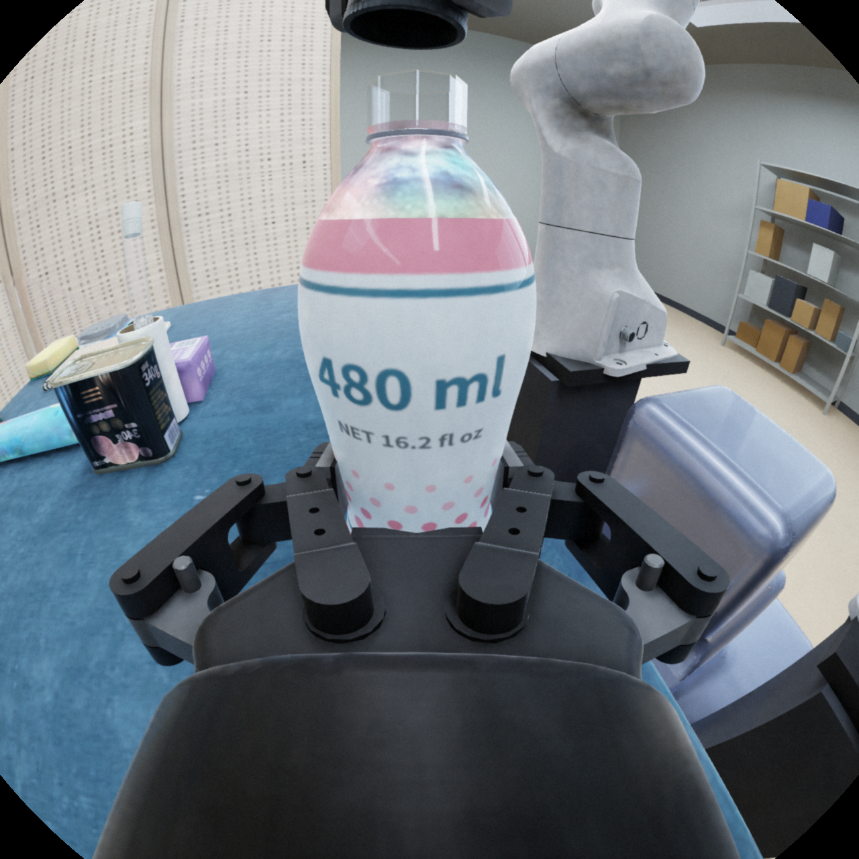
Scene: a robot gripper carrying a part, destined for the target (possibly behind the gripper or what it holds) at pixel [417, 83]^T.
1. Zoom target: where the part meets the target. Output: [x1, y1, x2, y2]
[310, 0, 550, 240]
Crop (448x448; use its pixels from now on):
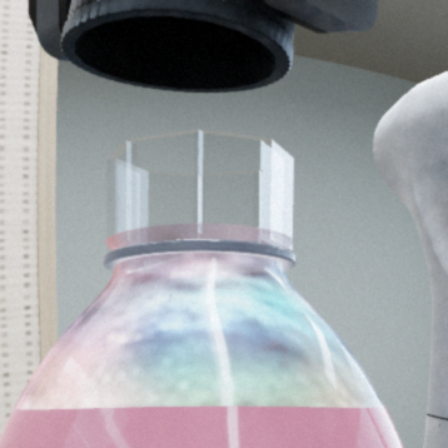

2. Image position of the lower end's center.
(175, 56)

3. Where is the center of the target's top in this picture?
(199, 155)

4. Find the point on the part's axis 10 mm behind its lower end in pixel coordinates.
(185, 2)

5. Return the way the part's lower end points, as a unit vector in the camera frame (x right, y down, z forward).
[-0.13, 0.81, 0.57]

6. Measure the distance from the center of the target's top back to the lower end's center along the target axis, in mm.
15 mm

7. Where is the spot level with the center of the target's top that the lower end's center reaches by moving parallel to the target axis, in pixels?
(173, 147)

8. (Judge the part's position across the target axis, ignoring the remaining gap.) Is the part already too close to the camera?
Yes

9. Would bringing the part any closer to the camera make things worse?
Yes

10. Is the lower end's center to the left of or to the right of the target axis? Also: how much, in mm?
left, 4 mm

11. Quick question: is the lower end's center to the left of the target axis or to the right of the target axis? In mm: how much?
left, 4 mm

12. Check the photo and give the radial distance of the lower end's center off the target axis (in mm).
6 mm
